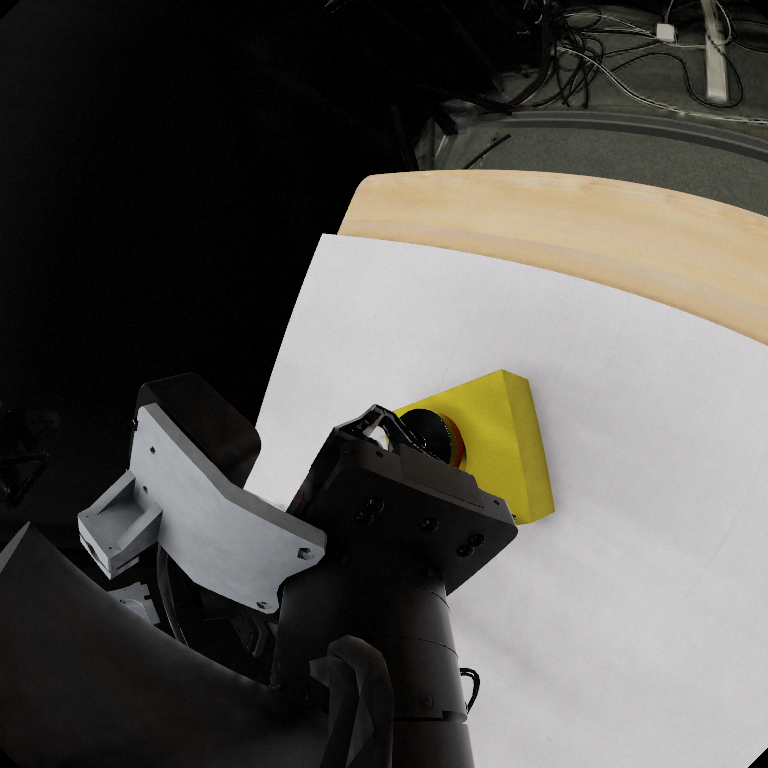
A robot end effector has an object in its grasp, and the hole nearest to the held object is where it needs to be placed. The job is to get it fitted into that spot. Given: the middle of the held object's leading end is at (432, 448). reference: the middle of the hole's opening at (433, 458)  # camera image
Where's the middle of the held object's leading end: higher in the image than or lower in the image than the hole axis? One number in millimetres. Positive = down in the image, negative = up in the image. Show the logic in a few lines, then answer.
Leading end at (432, 448), hole at (433, 458)
Gap along the axis ≈ 0.9 mm
Pushed straight in, it lands at (432, 448)
Its miss has a component of 9.5 px up in the image
Scale that way ≈ 1.48 px/mm
Offset = 9.5 / 1.48 = 6.4 mm
Answer: -6.4
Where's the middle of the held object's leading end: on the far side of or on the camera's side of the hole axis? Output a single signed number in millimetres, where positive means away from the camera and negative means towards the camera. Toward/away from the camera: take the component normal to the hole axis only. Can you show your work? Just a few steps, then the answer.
Leading end at (432, 448), hole at (433, 458)
Gap along the axis ≈ 0.9 mm
Pushed straight in, it lands at (432, 448)
Its miss has a component of 0.7 px away from the camera
Scale that way ≈ 1.17 px/mm
Offset = 0.7 / 1.17 = 0.6 mm
Answer: 0.6
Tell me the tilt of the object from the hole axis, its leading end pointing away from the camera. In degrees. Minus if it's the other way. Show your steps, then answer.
If it were straight, the object would be seen about 38° from end-on
It's seen about 36° from end-on
Its rear end leans 38 - 36 = 2° towards the camera, so its leading end points away from the camera
Answer: 2
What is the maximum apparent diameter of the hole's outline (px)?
78
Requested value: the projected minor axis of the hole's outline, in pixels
62
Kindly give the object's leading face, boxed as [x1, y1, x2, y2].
[404, 412, 463, 484]
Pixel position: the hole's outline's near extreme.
(466, 458)
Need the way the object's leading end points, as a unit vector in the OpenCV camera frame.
[0.69, 0.14, 0.71]
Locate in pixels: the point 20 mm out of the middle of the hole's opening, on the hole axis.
(414, 458)
